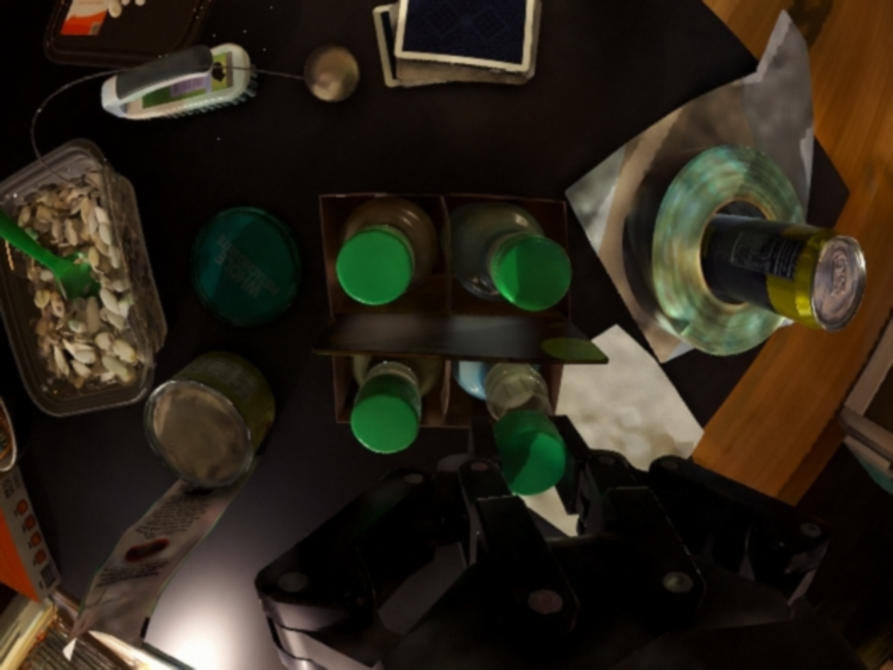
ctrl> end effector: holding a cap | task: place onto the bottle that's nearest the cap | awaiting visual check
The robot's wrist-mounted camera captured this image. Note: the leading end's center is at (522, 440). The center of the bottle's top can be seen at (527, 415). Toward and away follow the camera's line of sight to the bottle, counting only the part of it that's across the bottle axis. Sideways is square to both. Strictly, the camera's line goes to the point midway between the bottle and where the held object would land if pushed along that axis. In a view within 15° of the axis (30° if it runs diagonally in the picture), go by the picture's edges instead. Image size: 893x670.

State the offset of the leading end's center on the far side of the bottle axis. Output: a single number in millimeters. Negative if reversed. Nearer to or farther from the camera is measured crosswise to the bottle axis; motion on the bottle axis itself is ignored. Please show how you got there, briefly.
Leading end at (522, 440), bottle at (527, 415)
Gap along the axis ≈ 8.7 mm
Pushed straight on, it lands at (517, 429)
Its miss has a component of 8.1 px farther from the camera
Scale that way ≈ 2.27 px/mm
Offset = 8.1 / 2.27 = 3.6 mm
=> 3.6
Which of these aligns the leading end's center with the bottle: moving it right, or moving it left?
Right
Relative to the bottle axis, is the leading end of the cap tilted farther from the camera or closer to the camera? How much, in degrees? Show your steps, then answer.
If it were straight, the cap would be seen about 33° from end-on
It's seen about 28° from end-on
Its tail end leans 33 - 28 = 5° closer to the camera, so its leading end points farther from the camera
=> Farther, 5°
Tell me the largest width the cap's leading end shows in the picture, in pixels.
69 px
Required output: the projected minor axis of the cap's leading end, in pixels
60 px
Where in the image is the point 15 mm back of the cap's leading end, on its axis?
(530, 460)
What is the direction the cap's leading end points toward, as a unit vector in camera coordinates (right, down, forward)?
[-0.02, -0.21, 0.98]
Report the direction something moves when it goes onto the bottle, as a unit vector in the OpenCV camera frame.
[-0.07, -0.28, 0.96]
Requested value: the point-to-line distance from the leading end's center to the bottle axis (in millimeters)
6.6 mm
